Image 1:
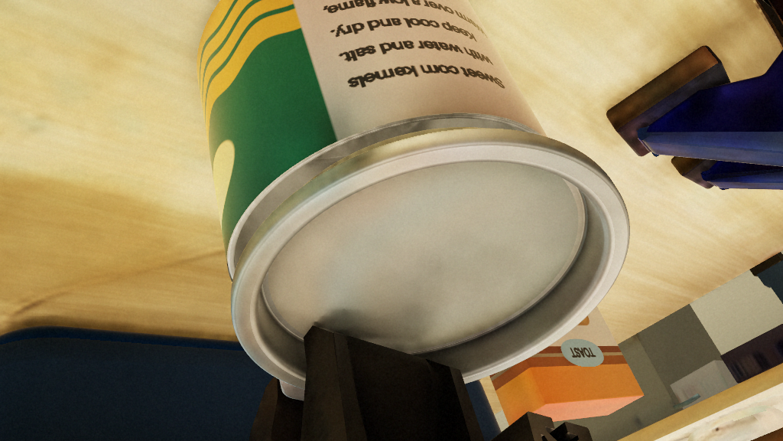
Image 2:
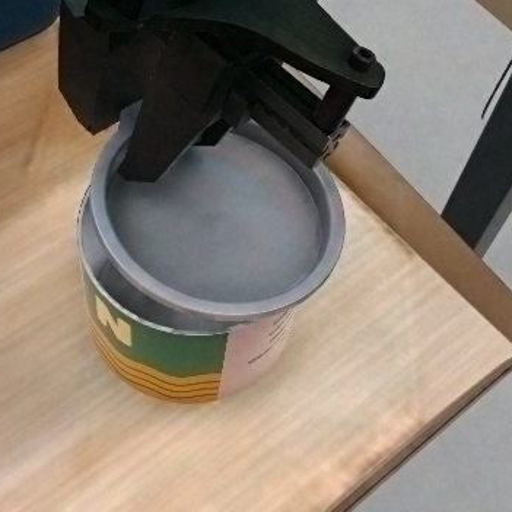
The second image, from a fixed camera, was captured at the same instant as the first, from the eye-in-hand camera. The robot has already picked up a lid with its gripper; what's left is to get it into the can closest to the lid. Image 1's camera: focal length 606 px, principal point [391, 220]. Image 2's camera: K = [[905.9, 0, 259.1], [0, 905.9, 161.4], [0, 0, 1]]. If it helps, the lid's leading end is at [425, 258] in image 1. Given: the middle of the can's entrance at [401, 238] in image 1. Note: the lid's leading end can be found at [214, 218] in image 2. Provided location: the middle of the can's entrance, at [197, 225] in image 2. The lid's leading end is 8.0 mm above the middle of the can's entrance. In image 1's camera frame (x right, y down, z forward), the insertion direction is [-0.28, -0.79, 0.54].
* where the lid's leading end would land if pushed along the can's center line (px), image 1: [411, 222]
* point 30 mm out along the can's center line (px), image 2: [202, 162]
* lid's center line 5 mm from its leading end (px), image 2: [218, 208]
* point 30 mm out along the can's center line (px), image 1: [454, 388]

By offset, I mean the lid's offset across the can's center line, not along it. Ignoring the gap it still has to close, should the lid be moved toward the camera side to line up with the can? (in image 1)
No

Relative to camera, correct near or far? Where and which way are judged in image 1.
Far
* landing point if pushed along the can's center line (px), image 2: [212, 234]

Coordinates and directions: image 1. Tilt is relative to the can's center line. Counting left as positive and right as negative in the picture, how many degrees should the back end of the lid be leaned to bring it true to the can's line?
-3°

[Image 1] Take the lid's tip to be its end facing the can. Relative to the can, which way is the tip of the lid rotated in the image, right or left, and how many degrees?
Right, 3 degrees

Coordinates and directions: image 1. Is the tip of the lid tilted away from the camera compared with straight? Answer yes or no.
yes

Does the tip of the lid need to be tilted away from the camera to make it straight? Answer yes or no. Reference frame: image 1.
no
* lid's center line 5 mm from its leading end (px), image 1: [431, 281]
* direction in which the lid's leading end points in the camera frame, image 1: [-0.20, -0.72, 0.67]

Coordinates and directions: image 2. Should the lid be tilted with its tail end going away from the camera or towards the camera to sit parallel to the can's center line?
towards
